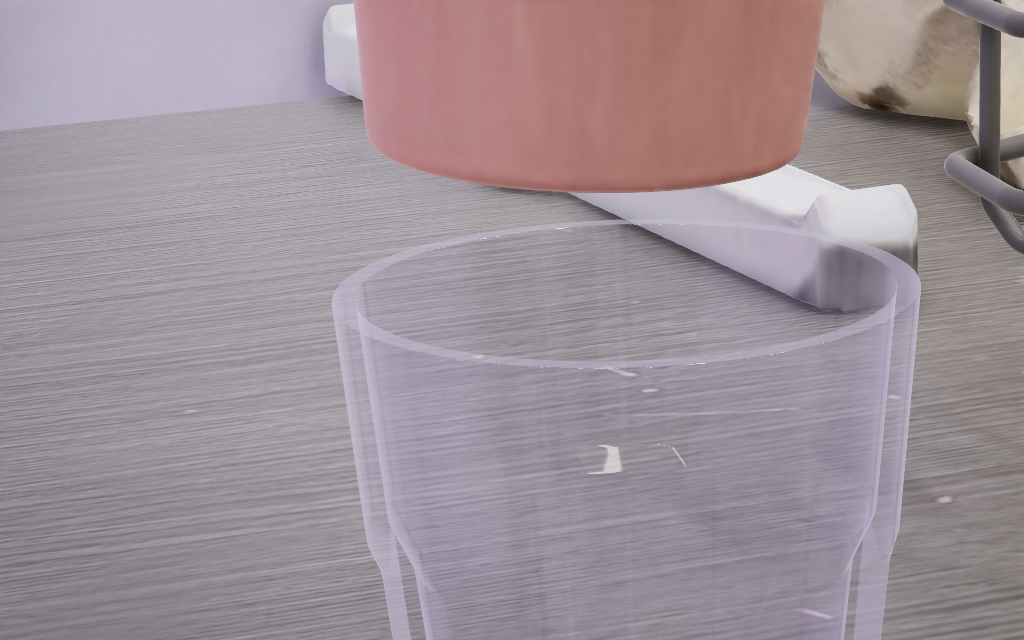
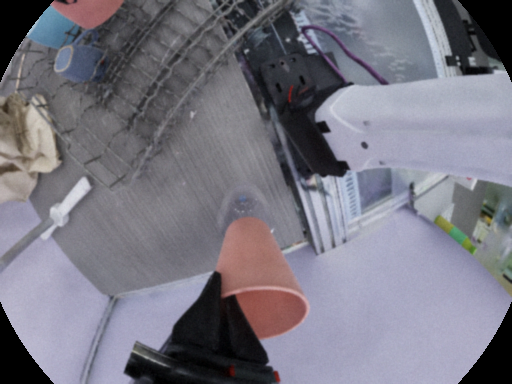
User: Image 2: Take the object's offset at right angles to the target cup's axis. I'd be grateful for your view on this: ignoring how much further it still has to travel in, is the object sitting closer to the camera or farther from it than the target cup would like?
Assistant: farther
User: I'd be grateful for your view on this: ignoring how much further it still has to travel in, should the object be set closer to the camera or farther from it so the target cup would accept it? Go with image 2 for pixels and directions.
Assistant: closer
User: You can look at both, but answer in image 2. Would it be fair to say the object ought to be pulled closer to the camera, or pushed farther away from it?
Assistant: pulled
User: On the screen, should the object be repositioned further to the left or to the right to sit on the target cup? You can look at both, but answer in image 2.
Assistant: It should be repositioned further to the left.
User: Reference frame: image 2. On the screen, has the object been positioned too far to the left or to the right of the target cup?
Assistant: It has been positioned too far to the right.
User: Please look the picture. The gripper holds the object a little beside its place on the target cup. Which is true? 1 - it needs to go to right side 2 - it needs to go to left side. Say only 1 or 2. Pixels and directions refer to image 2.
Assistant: 2
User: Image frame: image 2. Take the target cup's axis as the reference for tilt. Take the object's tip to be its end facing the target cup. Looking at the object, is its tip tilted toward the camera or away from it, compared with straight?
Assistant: away
